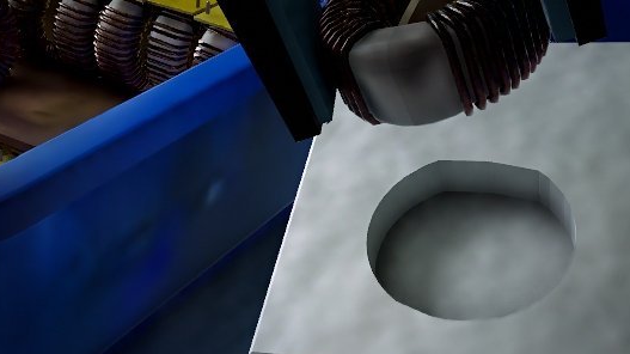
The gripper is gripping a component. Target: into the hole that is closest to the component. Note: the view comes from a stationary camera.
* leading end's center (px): (448, 70)
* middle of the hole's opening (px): (468, 232)
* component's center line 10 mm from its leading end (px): (429, 21)
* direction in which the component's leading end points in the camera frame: [0.37, 0.72, 0.59]
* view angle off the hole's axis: 37.4 degrees
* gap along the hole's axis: 39 mm
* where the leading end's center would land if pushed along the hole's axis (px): (469, 211)
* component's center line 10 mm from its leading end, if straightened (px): (442, 25)
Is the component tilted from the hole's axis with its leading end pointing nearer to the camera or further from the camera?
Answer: nearer
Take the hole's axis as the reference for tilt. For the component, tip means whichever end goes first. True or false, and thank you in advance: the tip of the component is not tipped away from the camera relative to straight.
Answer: True
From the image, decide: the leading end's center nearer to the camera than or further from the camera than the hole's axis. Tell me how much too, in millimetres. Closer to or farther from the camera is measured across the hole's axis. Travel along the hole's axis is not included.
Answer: further, 5 mm
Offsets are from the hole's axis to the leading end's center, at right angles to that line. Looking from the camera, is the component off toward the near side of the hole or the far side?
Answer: Far side
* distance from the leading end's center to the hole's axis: 5 mm
